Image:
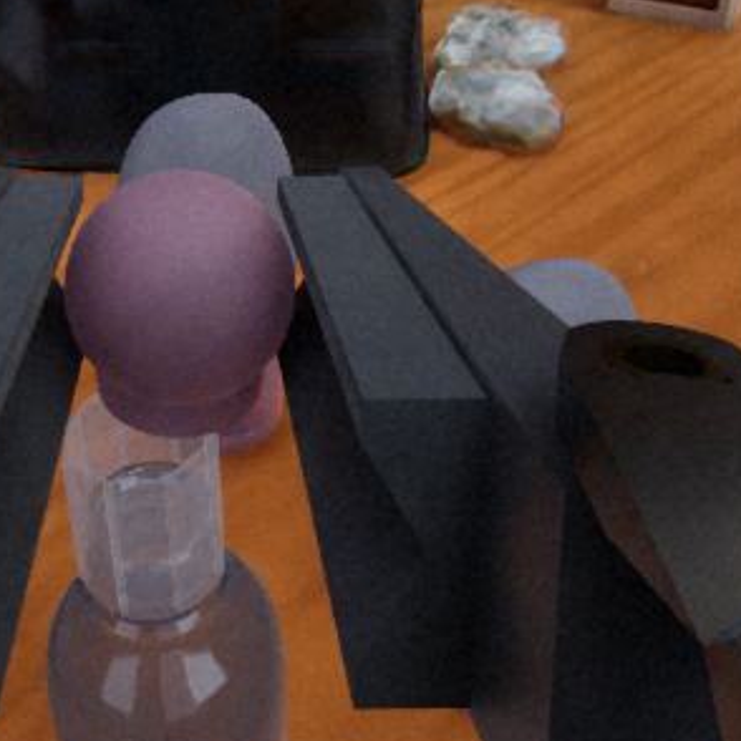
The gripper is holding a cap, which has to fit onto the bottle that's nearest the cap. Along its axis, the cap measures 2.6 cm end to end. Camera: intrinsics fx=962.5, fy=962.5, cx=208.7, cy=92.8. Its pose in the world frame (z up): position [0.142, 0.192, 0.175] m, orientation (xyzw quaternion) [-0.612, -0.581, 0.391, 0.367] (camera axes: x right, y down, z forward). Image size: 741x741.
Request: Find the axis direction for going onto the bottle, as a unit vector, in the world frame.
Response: [0.00, 0.00, -1.00]
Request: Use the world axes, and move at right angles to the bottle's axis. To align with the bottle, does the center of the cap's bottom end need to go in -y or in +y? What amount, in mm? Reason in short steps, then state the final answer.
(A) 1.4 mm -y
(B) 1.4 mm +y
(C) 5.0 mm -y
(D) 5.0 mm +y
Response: Move right ≈ -5.2 mm, along [-0.10, 1.00, 0.00]
Move away from the camera ≈ -2.4 mm, along [-1.00, -0.10, 0.00]
y: -5.2 × 1.0 + -2.4 × -0.1 = -5.0 mm
Answer: C
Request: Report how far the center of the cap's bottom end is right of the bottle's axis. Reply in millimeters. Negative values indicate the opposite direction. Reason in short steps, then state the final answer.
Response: Bottom at (180, 378), bottle at (139, 428)
Gap along the axis ≈ 4.5 mm
Pushed straight on, it lands at (182, 407)
Its miss has a component of 44.6 px right
Scale that way ≈ 8.62 px/mm
Offset = 44.6 / 8.62 = 5.2 mm
Answer: 5.2
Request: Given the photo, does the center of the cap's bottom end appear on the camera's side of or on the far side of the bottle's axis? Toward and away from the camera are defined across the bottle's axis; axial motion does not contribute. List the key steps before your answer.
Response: Bottom at (180, 378), bottle at (139, 428)
Gap along the axis ≈ 4.5 mm
Pushed straight on, it lands at (182, 407)
Its miss has a component of 14.7 px away from the camera
Scale that way ≈ 6.23 px/mm
Offset = 14.7 / 6.23 = 2.4 mm
Answer: Far side
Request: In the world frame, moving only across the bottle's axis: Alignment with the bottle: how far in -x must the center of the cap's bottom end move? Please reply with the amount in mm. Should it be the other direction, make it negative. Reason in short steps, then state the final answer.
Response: Move right ≈ -5.2 mm, along [-0.10, 1.00, 0.00]
Move away from the camera ≈ -2.4 mm, along [-1.00, -0.10, 0.00]
x: -5.2 × -0.1 + -2.4 × -1.0 = 2.9 mm
Answer: -2.9
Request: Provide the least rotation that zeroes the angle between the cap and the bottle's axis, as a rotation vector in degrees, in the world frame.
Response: [4, 1, 0]
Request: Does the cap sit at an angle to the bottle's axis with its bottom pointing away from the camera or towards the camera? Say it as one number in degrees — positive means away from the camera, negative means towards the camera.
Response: 0
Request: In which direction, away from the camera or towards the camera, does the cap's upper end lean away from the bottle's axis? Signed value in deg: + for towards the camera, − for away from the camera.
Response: 0
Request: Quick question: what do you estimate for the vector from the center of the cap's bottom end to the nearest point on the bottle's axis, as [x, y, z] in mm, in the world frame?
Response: [2.8, -4.9, 0.0]
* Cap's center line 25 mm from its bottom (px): (180, 190)
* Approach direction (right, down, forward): [0.05, 0.90, 0.43]
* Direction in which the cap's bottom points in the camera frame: [-0.01, 0.91, 0.41]
